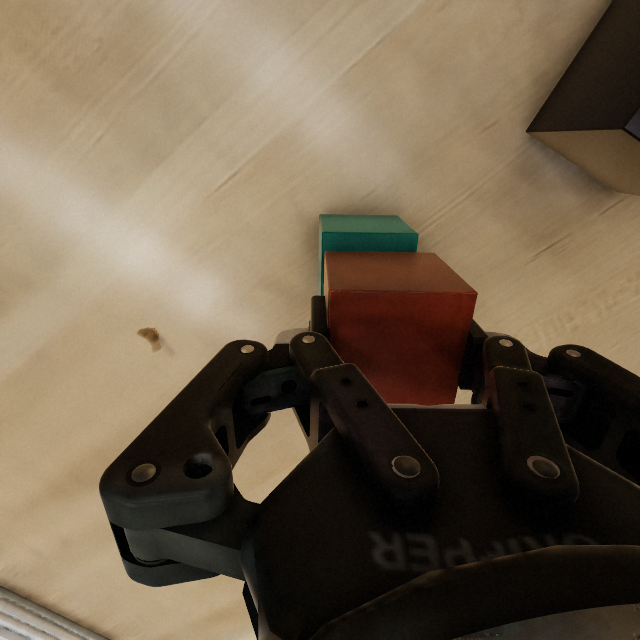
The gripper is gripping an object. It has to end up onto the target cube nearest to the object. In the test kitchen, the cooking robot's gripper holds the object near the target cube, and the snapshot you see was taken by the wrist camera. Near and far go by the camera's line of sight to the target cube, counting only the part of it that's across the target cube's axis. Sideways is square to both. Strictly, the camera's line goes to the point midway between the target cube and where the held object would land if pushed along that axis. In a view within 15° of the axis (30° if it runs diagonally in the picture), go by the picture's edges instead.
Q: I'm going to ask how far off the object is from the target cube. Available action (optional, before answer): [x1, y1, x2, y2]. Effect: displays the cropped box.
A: [300, 180, 490, 370]
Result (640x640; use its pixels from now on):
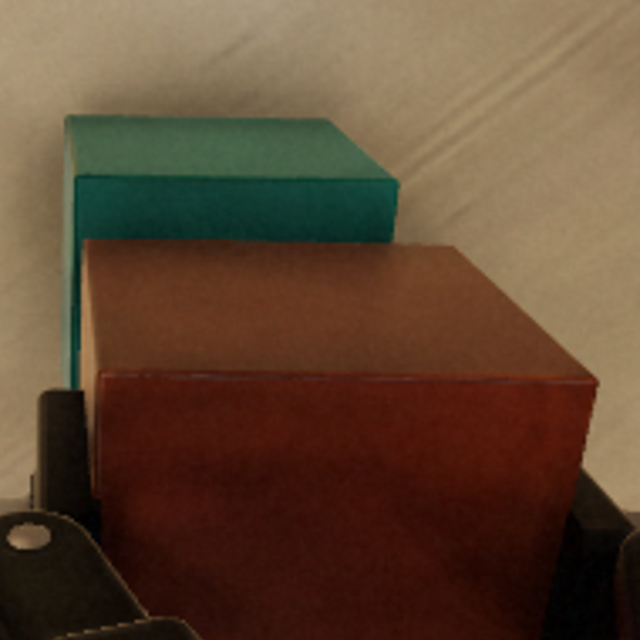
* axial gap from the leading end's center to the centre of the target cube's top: 5.8 mm
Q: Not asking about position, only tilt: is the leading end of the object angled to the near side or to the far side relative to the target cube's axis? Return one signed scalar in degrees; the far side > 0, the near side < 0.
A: 0.4
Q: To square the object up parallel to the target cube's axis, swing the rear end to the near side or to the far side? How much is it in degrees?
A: 0.4° to the far side
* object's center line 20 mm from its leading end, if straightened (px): (278, 475)
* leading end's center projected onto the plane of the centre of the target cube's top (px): (248, 397)
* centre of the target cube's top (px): (228, 334)
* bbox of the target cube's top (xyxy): [67, 174, 405, 477]
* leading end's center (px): (254, 413)
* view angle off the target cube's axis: 21.3°
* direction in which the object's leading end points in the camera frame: [-0.01, -0.43, 0.90]
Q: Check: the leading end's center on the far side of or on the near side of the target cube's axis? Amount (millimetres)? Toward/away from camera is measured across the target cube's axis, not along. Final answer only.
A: 10.3 mm to the far side
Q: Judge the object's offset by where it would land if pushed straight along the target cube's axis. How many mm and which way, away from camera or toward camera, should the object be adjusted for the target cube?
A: 10.3 mm toward the camera.
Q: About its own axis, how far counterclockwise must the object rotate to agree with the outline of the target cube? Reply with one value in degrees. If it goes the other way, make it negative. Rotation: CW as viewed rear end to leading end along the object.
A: -0.1
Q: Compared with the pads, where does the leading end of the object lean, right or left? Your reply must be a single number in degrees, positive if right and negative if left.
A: 0.1
